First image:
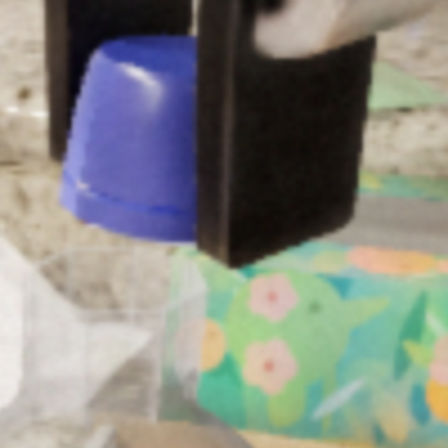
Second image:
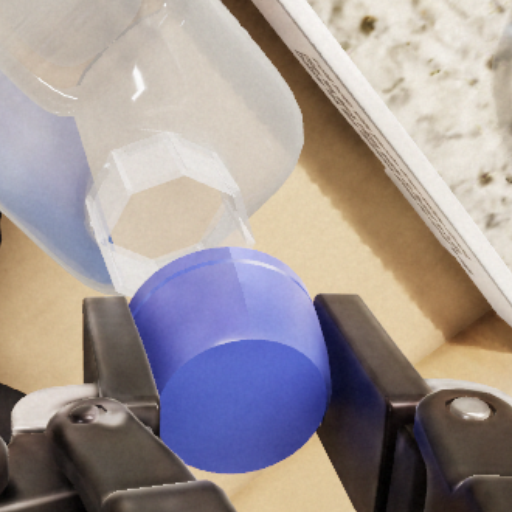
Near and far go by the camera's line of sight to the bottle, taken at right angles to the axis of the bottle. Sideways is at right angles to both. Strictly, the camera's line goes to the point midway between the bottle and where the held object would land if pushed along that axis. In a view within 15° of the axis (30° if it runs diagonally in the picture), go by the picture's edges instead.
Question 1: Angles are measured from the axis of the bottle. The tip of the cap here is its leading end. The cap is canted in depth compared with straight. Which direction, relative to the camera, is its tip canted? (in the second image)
Toward the camera
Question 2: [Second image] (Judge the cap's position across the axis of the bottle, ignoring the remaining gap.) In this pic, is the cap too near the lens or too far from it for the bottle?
Too far
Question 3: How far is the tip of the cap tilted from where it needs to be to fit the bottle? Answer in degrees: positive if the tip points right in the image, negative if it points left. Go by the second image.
+4°
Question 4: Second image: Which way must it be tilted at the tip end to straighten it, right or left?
left
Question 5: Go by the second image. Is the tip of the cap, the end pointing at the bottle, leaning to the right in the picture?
Yes
